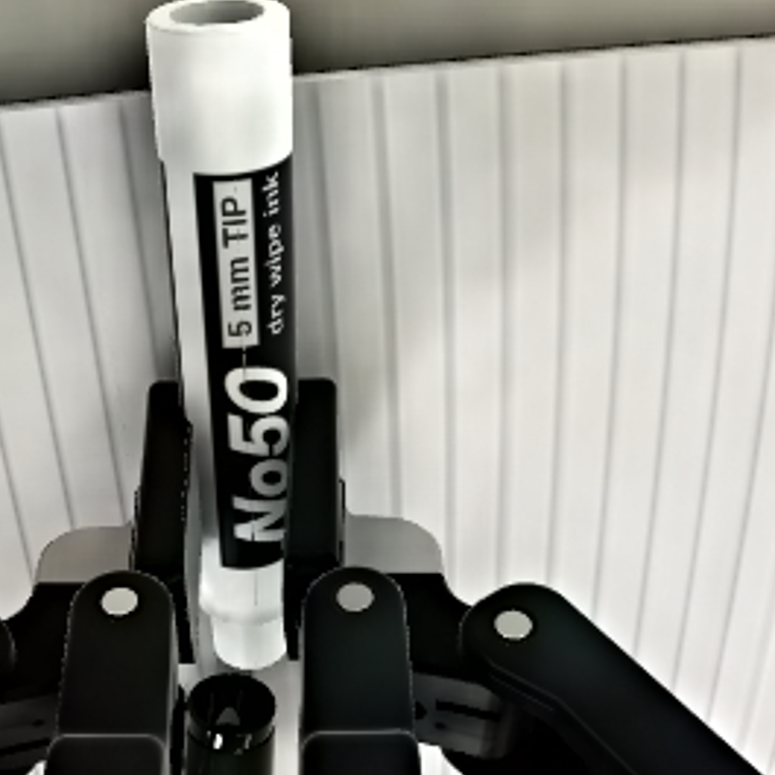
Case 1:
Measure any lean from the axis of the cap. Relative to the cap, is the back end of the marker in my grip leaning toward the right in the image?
No
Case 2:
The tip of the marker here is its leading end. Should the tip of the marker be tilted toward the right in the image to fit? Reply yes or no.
no
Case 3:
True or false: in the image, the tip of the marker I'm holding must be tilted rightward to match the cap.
False
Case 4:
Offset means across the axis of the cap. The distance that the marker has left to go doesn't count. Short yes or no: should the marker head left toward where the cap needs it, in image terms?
Yes
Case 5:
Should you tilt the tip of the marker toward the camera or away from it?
toward
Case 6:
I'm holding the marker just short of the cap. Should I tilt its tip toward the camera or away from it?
Toward the camera.
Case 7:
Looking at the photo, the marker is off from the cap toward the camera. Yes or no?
No
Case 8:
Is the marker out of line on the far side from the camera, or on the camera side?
On the far side from the camera, 1.9 mm.
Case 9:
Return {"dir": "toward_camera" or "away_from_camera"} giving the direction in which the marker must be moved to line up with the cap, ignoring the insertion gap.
{"dir": "toward_camera"}
